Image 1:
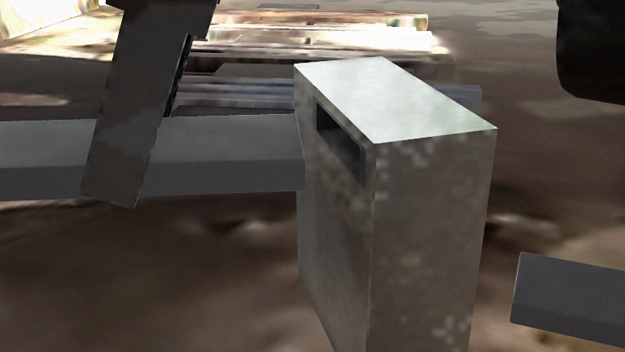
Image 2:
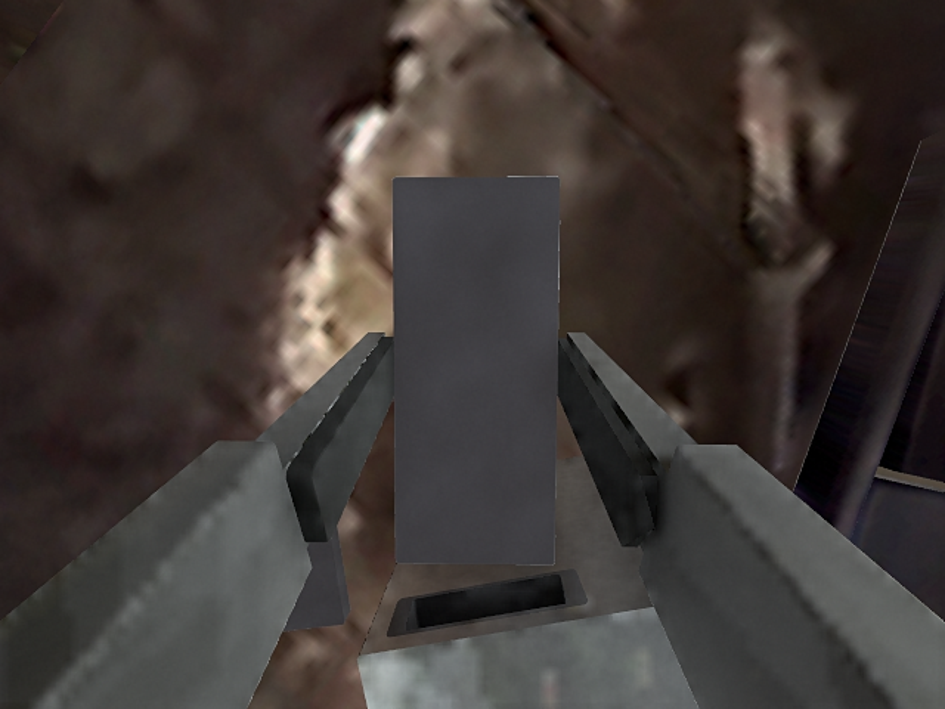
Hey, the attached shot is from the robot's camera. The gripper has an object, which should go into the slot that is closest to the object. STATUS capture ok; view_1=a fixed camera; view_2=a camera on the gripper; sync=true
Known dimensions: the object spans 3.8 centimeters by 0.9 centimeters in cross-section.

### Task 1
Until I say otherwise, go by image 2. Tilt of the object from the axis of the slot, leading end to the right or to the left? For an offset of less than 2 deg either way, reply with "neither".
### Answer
left

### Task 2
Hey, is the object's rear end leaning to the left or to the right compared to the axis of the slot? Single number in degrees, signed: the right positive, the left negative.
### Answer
12

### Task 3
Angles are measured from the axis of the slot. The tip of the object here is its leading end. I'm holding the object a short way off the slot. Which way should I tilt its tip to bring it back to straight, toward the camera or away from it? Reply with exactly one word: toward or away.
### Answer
toward

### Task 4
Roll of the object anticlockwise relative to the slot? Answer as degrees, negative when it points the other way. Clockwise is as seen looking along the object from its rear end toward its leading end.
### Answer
1

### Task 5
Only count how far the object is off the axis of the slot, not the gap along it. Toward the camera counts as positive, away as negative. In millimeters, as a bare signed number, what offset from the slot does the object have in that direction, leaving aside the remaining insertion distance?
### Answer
-2

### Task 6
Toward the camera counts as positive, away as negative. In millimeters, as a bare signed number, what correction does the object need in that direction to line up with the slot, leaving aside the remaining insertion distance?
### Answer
2
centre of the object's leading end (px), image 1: (300, 148)
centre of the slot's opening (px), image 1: (336, 137)
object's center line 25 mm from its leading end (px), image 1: (212, 151)
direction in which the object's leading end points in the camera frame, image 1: [1.00, -0.03, 0.08]
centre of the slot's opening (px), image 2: (485, 601)
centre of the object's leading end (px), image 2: (475, 554)
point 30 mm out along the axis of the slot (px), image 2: (460, 481)
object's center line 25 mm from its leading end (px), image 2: (475, 455)
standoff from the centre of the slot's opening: 11 mm
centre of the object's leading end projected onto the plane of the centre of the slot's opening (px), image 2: (483, 595)
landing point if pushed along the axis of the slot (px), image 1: (336, 144)
